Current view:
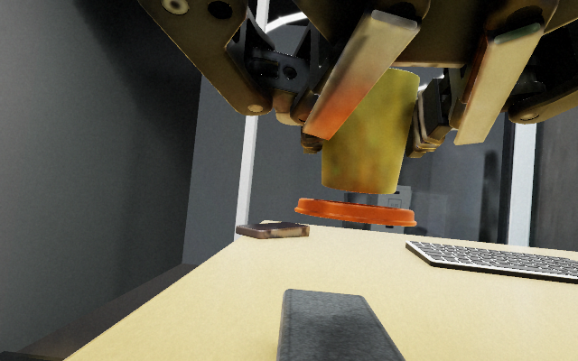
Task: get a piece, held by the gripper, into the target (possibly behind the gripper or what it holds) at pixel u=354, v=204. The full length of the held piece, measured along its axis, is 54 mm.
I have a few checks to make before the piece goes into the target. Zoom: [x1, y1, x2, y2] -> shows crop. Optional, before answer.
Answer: [230, 20, 430, 220]
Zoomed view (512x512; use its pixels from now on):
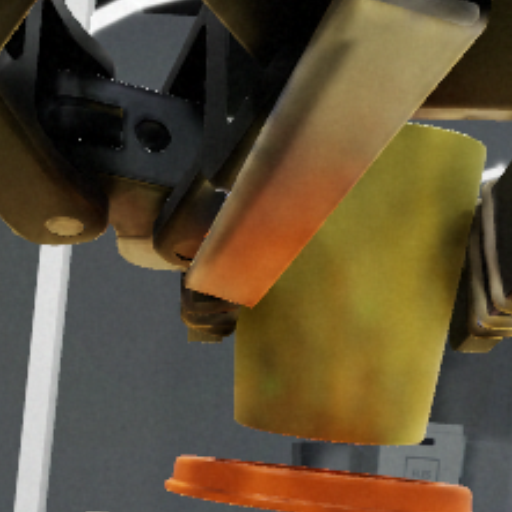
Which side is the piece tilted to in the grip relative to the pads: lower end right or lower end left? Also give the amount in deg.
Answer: Left, 3°
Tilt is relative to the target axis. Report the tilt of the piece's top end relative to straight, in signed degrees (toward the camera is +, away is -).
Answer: +8°
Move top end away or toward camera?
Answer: away
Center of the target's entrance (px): [319, 471]
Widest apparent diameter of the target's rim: 234 px
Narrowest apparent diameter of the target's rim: 5 px
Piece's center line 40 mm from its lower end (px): [350, 223]
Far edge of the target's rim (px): [319, 469]
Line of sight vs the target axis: 89°
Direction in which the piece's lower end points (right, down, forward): [-0.09, 0.99, 0.10]
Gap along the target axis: 7.7 mm
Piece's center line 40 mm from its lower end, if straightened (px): [344, 228]
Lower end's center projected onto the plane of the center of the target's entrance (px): [322, 469]
